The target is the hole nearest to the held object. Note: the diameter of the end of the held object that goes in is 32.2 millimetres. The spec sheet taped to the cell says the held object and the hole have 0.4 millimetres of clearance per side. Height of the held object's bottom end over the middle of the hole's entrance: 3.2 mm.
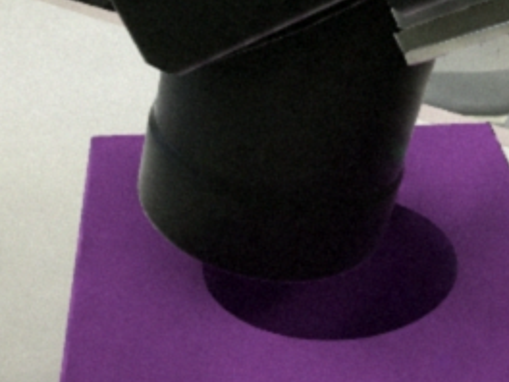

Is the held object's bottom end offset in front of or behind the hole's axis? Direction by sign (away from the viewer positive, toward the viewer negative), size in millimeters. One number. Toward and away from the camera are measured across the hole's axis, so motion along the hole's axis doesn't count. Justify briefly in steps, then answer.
Leading end at [263, 213], hole at [333, 259]
Gap along the axis ≈ 3.2 mm
Pushed straight in, it lands at [264, 234]
Its miss has a component of 27.1 px away from the viewer
Scale that way ≈ 4.31 px/mm
Offset = 27.1 / 4.31 = 6.3 mm
=> 6.3
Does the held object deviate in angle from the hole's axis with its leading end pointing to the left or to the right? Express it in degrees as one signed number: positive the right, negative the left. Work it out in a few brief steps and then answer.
Leading end at [263, 213]
20 mm back along its center line: [295, 81]
If it were straight, that would be at [257, 75]
The difference has a component of 37.8 px to the right
At about 8.45 px/mm, that's 37.8 / 8.45 = 4.5 mm
Its top leans asin(4.5 / 20) = 13° that way, so its leading end points to the left
=> -13
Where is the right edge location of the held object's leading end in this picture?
[380, 233]
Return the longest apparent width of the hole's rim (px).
255 px
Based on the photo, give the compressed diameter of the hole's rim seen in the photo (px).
147 px
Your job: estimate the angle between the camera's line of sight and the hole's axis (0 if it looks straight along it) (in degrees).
55°
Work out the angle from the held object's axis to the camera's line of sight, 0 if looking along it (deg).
56°
